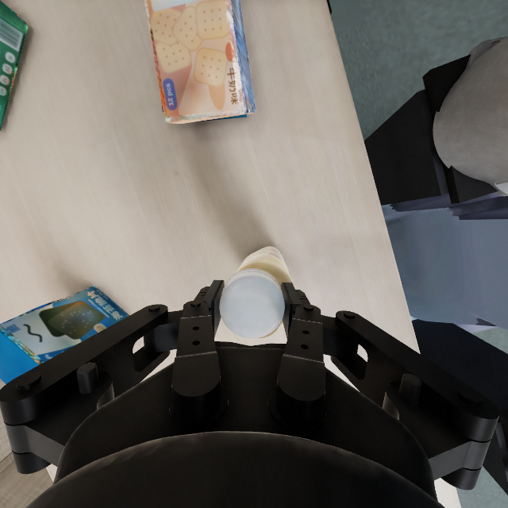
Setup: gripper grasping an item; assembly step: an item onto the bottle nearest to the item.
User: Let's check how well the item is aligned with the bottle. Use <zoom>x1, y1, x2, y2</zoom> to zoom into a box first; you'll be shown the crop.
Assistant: <zoom>160, 220, 340, 400</zoom>
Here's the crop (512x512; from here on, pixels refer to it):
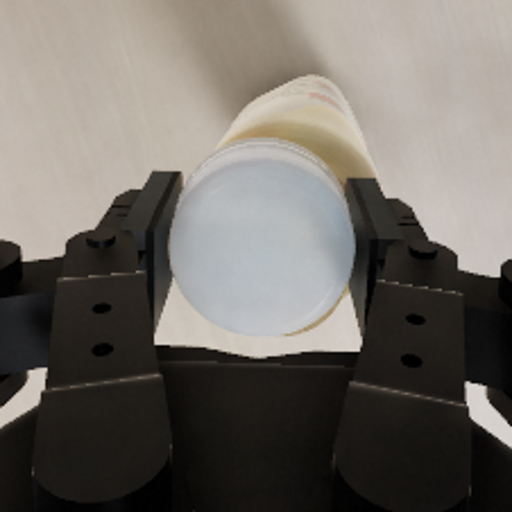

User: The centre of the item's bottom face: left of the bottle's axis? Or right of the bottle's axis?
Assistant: Left

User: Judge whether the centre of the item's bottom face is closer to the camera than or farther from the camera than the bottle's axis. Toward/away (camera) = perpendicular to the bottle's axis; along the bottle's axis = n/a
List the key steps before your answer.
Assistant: Leading end at [262, 220], bottle at [277, 272]
Gap along the axis ≈ 8.1 mm
Pushed straight on, it lands at [265, 209]
Its miss has a component of 57.7 px closer to the camera
Scale that way ≈ 3.75 px/mm
Offset = 57.7 / 3.75 = 15.4 mm
Answer: Closer

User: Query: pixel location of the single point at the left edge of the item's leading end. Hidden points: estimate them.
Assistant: [178, 202]

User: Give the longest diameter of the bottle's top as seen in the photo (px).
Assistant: 138

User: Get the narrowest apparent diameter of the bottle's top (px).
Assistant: 130

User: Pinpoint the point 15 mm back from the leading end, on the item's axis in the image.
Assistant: [261, 243]

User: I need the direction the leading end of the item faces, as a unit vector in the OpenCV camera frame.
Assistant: [0.00, -0.15, 0.99]
